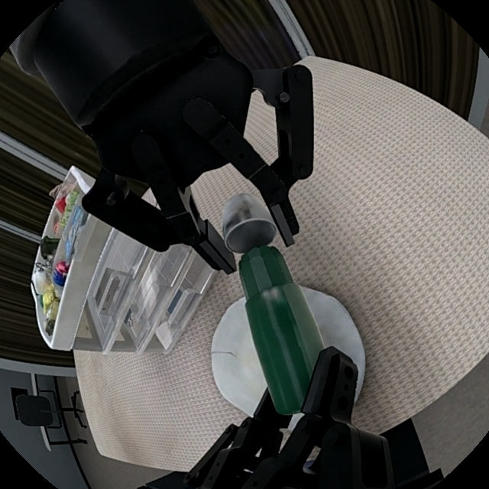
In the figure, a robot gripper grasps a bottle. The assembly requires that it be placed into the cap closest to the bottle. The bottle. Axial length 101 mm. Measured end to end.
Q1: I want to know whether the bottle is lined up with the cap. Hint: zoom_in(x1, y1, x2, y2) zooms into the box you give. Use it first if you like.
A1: zoom_in(130, 180, 410, 460)
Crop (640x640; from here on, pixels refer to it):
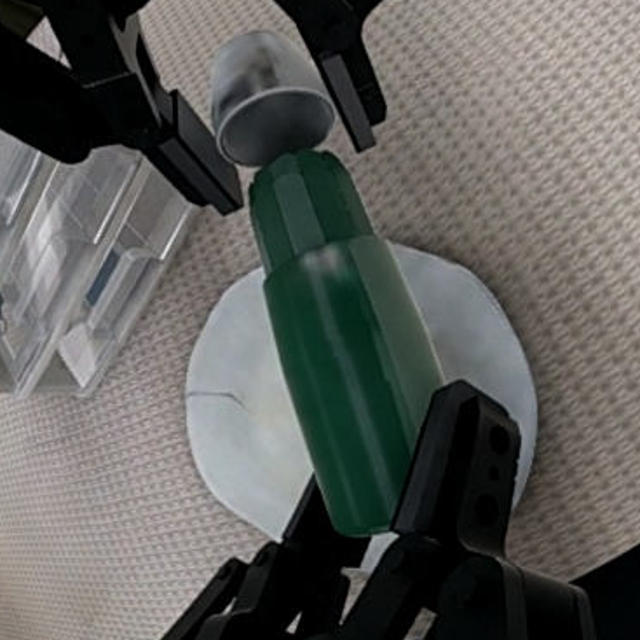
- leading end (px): (295, 177)
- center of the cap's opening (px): (278, 132)
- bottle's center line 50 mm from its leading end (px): (348, 331)
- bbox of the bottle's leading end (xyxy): [247, 146, 341, 204]
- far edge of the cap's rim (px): (288, 161)
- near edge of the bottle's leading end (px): (286, 151)
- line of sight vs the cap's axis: 53°
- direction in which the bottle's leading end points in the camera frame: [-0.25, -0.77, 0.58]
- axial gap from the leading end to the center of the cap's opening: 12.9 mm
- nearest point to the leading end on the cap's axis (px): (289, 165)
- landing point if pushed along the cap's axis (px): (283, 145)
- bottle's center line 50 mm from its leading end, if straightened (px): (346, 332)

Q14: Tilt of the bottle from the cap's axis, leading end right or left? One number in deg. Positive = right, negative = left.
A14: 0

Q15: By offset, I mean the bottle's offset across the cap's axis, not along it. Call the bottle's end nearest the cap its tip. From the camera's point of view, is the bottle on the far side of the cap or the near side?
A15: The far side

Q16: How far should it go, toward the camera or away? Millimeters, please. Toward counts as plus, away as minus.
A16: +7.6 mm

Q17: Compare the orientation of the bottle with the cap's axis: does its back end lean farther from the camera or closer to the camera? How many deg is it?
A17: farther, 1°
